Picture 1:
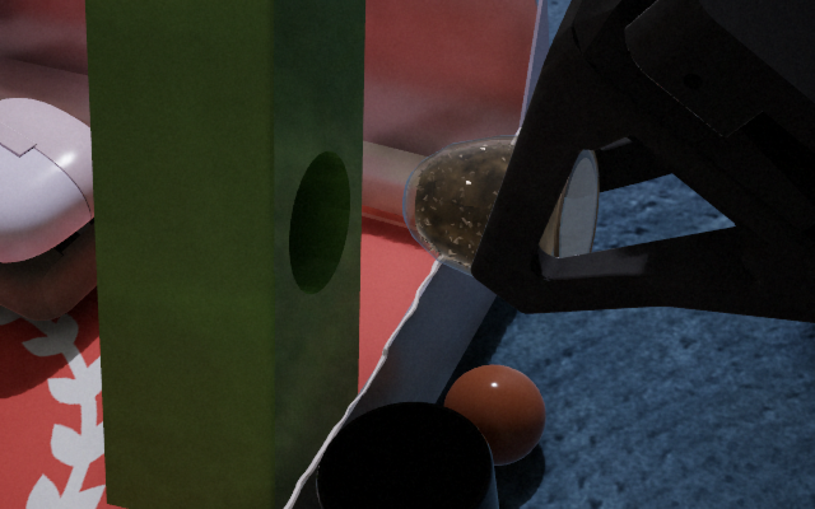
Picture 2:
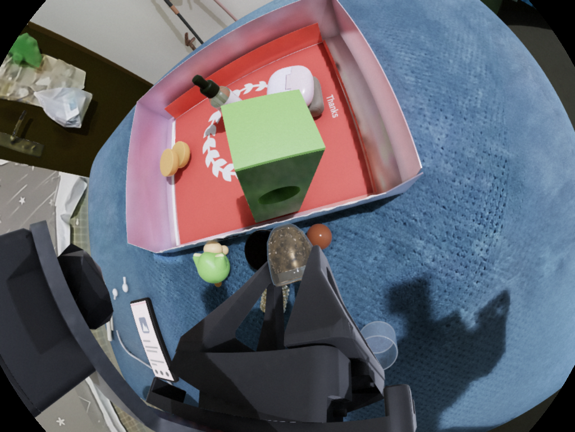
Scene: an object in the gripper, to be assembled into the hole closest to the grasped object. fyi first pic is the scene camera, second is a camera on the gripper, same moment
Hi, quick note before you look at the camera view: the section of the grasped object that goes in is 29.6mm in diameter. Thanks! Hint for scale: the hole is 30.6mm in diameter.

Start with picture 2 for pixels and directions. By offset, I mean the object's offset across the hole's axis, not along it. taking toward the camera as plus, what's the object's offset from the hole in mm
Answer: +10.4 mm

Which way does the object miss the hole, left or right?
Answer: left

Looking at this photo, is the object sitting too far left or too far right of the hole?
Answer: It's sitting too far left.
